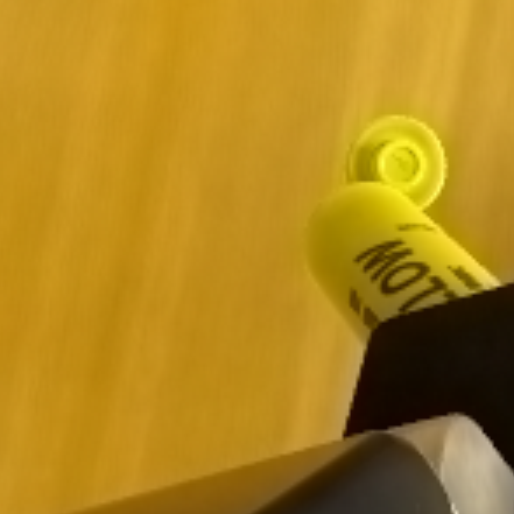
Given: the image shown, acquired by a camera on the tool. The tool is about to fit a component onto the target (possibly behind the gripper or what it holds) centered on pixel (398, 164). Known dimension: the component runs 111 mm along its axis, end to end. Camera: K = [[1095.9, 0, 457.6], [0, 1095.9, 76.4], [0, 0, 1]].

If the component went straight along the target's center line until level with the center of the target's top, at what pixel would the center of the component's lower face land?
x=336, y=237
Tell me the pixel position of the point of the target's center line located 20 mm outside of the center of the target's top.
x=418, y=156
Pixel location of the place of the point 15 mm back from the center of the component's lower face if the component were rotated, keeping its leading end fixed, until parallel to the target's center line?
x=371, y=237
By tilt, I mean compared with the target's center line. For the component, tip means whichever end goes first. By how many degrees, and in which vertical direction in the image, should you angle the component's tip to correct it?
20° down
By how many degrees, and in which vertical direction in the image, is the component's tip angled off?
20° up
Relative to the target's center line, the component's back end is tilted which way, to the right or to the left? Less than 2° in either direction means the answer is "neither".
right
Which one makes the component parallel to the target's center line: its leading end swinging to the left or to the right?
right
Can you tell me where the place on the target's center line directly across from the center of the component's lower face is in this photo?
x=431, y=151
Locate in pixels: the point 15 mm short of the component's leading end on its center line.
x=393, y=276
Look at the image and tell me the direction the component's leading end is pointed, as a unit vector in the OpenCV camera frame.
[-0.40, -0.22, 0.89]
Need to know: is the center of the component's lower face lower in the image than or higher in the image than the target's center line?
lower
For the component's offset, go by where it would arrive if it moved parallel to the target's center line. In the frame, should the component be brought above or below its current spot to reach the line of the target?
Above
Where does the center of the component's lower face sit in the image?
x=358, y=237
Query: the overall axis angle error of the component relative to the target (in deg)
24
